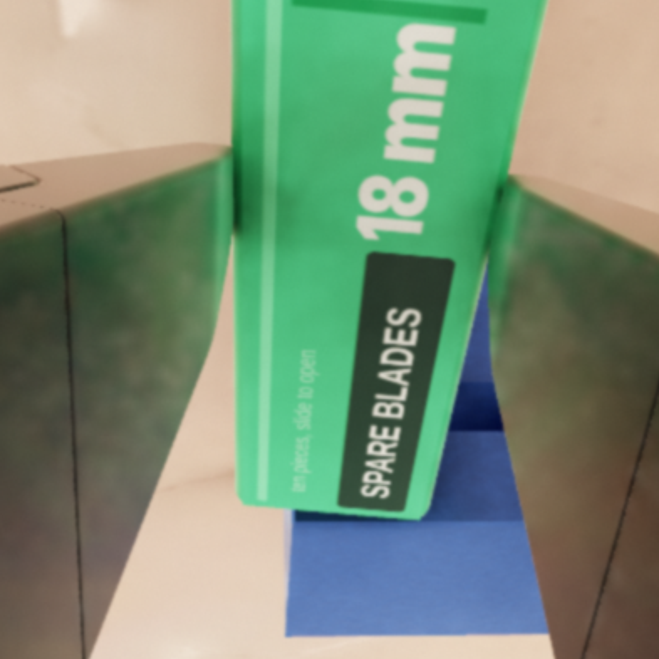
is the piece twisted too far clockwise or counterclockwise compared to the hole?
clockwise

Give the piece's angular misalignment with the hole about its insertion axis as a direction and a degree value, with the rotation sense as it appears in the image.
clockwise 6 deg

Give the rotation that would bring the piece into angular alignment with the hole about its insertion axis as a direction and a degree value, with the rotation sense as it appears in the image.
anticlockwise 6 deg

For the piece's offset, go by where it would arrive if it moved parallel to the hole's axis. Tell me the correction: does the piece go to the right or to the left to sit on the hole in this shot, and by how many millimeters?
To the right, 12 millimeters

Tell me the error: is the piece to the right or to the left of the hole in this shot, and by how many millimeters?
To the left, 12 millimeters

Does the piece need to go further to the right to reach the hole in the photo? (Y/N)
Y

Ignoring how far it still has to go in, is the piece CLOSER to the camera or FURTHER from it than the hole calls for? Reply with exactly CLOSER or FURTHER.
CLOSER

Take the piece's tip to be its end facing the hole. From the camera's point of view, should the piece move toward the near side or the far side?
Toward the far side.
